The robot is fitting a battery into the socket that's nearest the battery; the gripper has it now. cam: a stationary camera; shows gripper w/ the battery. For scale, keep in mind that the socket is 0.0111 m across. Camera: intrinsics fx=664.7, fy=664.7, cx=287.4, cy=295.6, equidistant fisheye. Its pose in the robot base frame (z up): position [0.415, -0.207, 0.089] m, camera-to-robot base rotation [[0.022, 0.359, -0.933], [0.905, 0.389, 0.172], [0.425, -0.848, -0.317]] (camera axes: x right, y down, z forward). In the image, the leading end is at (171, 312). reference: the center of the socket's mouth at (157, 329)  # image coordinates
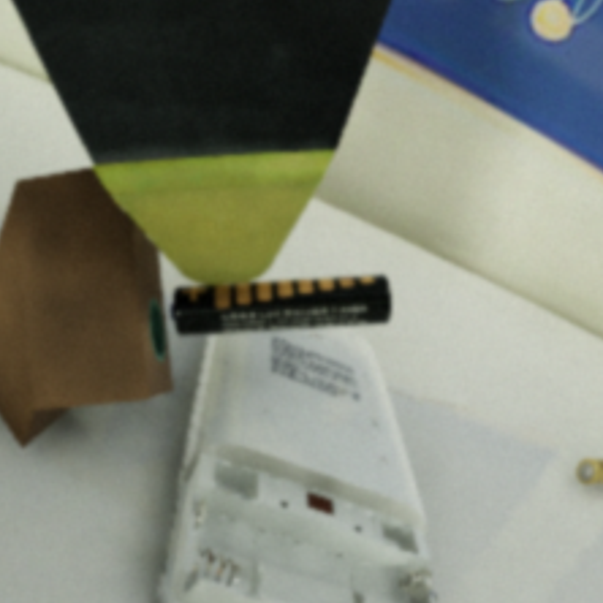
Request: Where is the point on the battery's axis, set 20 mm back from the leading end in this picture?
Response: (268, 306)
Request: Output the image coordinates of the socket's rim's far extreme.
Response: (163, 328)
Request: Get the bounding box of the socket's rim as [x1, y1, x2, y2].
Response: [150, 303, 163, 356]
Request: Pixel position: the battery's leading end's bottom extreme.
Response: (172, 336)
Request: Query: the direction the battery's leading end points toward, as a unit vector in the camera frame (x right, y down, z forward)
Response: [-1.00, 0.06, -0.04]
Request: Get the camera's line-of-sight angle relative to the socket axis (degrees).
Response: 77
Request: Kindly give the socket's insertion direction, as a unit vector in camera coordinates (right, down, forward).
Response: [-0.99, 0.12, 0.02]
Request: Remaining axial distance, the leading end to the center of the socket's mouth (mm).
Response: 3.6 mm
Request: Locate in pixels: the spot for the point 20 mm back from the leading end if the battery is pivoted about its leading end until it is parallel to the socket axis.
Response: (267, 300)
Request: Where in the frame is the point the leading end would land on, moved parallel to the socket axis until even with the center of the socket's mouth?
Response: (154, 314)
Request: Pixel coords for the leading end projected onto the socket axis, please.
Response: (174, 328)
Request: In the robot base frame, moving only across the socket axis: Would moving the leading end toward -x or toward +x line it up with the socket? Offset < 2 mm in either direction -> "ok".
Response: ok
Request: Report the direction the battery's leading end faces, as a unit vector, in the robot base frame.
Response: [0.03, -0.89, -0.46]
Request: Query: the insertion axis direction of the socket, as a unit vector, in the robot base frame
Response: [0.00, -0.85, -0.53]
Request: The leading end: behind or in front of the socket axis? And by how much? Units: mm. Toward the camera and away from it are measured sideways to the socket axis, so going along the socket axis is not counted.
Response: Hard to tell from this view: probably between 5.0 mm in front and 6.0 mm behind. A closer look or another angle would help.
